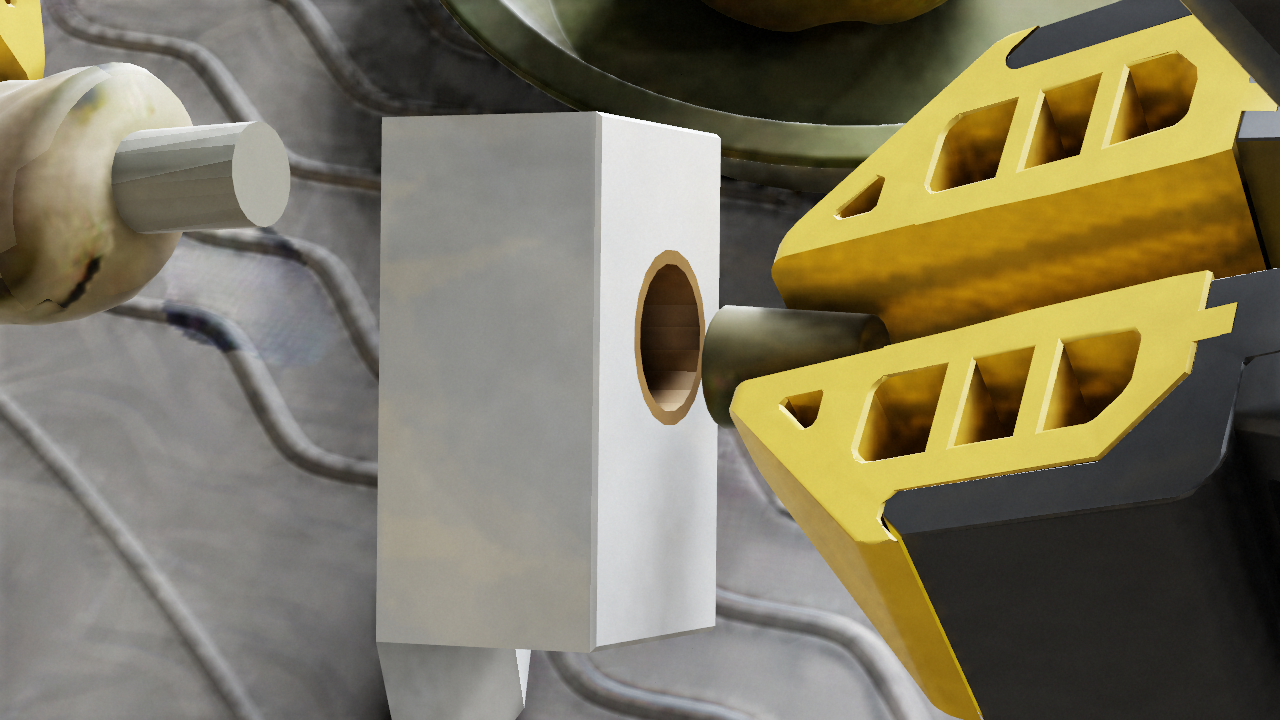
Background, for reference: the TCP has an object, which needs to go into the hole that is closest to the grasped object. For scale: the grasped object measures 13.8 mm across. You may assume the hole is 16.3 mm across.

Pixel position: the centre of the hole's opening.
(670, 337)

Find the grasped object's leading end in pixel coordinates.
(724, 366)

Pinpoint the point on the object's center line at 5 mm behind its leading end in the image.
(765, 367)

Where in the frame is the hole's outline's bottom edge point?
(670, 411)

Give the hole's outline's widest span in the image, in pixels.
147

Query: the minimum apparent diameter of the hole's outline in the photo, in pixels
60

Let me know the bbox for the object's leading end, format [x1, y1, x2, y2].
[699, 305, 748, 428]

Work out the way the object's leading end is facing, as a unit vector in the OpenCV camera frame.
[-0.91, -0.02, 0.42]

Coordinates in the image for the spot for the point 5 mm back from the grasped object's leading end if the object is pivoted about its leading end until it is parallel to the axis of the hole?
(765, 367)

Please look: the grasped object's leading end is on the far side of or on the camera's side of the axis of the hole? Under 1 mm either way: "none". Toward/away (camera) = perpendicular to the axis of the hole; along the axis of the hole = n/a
far side

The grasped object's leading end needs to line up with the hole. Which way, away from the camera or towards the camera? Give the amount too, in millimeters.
5.5 mm towards

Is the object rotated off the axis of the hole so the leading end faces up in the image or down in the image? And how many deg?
1° up

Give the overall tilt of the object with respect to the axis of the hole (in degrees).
1
